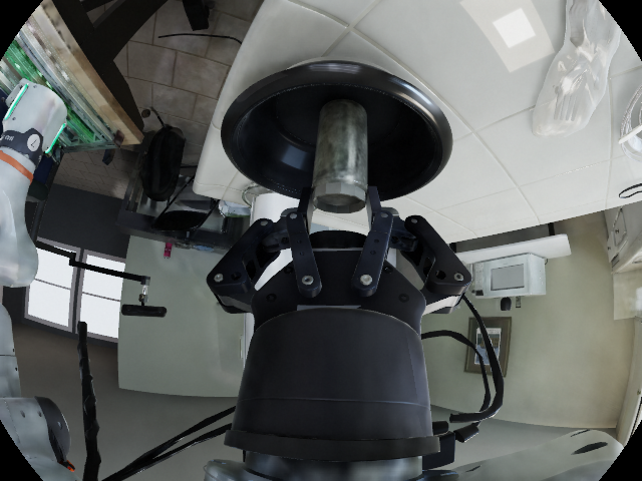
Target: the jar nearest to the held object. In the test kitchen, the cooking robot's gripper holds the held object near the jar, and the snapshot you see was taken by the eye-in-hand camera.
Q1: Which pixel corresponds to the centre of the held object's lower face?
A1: [339, 240]
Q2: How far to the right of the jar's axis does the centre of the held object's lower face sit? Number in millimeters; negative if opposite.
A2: 2.0
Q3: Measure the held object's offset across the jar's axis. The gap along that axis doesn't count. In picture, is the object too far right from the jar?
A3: Yes
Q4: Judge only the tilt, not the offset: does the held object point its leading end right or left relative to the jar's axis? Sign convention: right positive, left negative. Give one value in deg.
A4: 0
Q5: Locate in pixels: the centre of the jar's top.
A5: [338, 204]
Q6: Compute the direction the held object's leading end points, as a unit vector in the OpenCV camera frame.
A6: [0.07, -0.96, 0.28]
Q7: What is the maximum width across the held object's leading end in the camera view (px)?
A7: 64
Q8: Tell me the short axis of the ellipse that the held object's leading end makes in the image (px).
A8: 18
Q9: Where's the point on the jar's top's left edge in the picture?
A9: [311, 203]
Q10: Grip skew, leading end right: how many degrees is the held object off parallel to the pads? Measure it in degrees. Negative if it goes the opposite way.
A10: 3
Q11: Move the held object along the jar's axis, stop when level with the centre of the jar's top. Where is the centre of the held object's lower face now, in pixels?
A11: [341, 205]
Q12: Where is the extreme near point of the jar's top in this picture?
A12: [339, 193]
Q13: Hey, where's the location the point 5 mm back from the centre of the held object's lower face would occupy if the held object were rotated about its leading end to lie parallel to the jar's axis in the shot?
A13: [339, 247]
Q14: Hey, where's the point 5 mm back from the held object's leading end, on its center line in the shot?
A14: [339, 247]
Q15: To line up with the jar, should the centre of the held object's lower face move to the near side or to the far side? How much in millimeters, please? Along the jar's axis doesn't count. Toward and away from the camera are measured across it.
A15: 2.0 mm to the near side
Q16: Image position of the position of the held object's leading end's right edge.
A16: [371, 241]
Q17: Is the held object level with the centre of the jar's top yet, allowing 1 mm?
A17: no
